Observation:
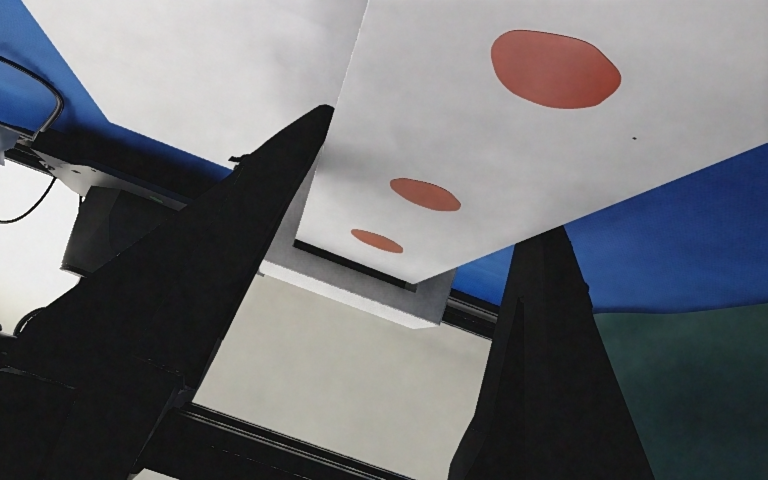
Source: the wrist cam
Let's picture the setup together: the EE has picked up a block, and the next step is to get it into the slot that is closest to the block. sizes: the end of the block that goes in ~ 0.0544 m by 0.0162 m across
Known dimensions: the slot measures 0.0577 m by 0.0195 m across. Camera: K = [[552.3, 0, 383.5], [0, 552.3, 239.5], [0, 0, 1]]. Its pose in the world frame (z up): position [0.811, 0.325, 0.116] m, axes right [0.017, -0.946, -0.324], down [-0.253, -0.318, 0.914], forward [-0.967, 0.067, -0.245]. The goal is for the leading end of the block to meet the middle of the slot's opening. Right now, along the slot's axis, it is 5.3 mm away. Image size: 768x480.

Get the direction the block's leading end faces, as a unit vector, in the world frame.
[-0.98, 0.21, 0.00]
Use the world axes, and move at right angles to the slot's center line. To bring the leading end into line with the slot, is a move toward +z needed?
yes
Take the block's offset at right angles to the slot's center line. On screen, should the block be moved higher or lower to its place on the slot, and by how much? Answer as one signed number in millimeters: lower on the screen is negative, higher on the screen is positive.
-1.3 mm
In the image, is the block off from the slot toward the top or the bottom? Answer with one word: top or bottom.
top
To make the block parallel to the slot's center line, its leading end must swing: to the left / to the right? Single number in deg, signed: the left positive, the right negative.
-0.2
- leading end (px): [361, 244]
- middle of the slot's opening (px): [362, 249]
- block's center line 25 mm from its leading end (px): [372, 233]
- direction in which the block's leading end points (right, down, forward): [-0.21, 0.18, 0.96]
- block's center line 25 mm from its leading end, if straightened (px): [372, 233]
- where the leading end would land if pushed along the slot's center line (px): [359, 246]
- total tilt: 0.3°
